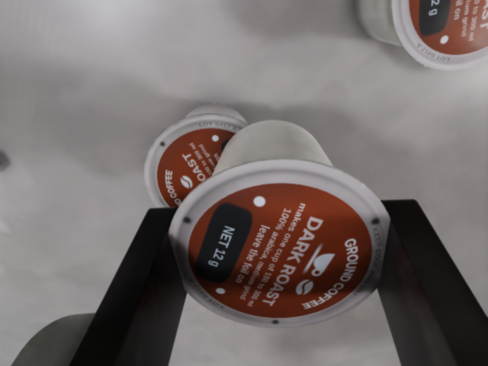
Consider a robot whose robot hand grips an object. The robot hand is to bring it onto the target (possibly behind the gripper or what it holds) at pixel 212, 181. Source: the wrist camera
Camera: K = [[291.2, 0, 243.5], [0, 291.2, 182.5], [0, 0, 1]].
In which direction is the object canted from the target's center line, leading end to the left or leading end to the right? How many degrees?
right, 7°
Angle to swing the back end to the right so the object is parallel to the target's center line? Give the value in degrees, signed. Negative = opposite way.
7
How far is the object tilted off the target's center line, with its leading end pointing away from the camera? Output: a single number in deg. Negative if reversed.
-1
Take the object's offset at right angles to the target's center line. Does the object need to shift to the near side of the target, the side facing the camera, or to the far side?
far
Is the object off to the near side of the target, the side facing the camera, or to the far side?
near
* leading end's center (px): (271, 169)
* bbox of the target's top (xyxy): [152, 125, 269, 228]
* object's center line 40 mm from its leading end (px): (276, 246)
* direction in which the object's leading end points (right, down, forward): [0.05, -0.50, 0.86]
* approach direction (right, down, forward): [-0.06, -0.47, 0.88]
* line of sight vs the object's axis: 28°
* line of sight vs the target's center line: 28°
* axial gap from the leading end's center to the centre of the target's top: 3.1 mm
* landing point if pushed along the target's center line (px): (270, 165)
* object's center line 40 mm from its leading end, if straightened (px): (296, 241)
